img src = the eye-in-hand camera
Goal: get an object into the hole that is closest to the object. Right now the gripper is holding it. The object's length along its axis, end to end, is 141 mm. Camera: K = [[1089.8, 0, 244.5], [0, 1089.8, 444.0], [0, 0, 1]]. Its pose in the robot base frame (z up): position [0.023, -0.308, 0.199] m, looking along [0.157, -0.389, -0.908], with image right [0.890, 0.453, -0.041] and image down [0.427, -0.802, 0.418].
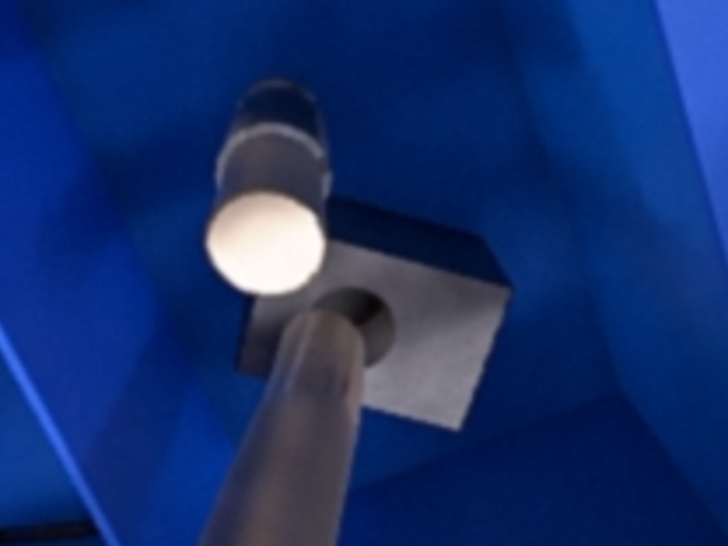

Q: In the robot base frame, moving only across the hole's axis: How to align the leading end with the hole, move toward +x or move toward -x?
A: +x

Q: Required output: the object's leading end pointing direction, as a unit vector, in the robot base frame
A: [0.11, 0.03, -0.99]

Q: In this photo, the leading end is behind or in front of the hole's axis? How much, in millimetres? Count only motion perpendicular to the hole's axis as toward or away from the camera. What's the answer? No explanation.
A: Behind, 0.5 mm

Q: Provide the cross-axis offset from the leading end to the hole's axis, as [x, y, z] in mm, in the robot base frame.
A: [5.0, 4.1, 0.0]

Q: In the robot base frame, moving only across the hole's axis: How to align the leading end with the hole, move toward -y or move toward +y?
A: +y

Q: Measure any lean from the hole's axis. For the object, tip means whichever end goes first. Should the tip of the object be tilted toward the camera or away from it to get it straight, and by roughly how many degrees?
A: Toward the camera, 2°

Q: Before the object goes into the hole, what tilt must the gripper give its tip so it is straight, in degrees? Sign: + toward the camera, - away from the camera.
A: +2°

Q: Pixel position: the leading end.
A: [323, 348]

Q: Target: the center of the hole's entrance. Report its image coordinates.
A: [350, 329]

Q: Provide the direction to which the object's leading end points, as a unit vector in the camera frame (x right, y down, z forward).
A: [0.15, -0.40, 0.91]

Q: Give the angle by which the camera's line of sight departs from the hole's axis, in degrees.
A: 19°

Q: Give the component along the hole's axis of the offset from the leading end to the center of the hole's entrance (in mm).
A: 8.8 mm

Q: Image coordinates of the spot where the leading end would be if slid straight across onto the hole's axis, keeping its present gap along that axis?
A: [352, 342]

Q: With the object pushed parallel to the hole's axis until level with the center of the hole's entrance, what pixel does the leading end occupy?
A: [322, 334]
